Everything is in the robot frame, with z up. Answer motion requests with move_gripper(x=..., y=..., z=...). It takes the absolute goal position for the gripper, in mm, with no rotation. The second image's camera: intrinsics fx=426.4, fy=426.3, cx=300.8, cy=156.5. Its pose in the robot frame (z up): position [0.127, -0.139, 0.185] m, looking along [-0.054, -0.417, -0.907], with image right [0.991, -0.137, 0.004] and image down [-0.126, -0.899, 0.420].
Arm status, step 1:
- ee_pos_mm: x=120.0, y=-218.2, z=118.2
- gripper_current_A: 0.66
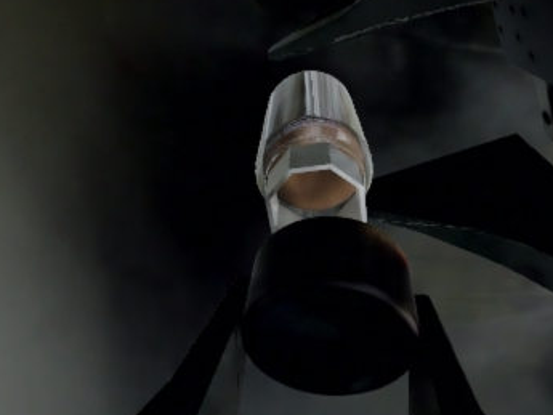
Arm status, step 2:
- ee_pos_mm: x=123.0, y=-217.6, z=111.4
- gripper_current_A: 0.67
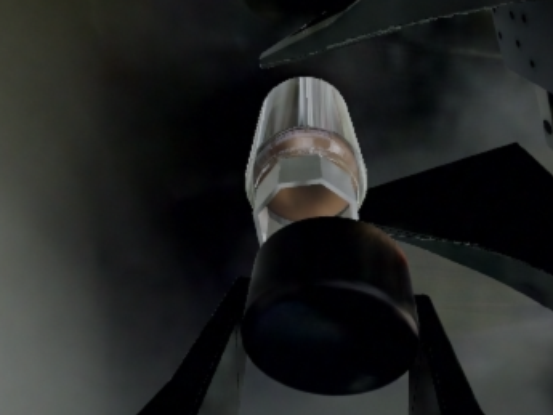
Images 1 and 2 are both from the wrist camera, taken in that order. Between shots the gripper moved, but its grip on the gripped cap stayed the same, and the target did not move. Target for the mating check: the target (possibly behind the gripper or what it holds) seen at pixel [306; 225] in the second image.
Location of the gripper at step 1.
x=120.0, y=-218.2, z=118.2

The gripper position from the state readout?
x=123.0, y=-217.6, z=111.4
